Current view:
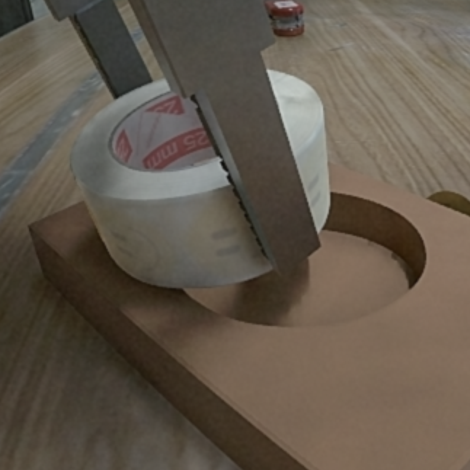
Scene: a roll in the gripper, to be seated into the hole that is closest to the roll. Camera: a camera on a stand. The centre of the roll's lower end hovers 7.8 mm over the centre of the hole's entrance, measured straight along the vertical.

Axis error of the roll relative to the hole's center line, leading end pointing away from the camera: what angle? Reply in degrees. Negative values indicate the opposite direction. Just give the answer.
11

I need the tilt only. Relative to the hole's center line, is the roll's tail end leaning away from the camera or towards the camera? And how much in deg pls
Towards, 11°

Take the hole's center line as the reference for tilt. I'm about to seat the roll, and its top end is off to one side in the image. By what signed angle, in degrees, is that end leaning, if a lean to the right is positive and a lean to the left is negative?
-6°

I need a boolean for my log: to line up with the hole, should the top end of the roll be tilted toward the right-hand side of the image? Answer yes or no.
yes

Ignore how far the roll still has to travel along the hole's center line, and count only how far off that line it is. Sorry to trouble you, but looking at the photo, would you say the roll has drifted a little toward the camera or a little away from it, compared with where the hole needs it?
away

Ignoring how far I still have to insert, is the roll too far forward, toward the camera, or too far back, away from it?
It's too far back.

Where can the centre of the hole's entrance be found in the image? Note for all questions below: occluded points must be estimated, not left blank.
(298, 246)

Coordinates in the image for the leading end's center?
(214, 208)

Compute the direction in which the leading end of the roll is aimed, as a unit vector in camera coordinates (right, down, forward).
[0.13, 0.68, 0.72]

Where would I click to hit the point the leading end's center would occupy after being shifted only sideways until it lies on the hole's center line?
(297, 221)

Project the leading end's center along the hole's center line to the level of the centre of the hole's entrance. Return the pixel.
(217, 231)

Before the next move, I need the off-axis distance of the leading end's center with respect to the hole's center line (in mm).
25.8 mm

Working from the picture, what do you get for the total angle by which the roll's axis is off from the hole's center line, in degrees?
12°
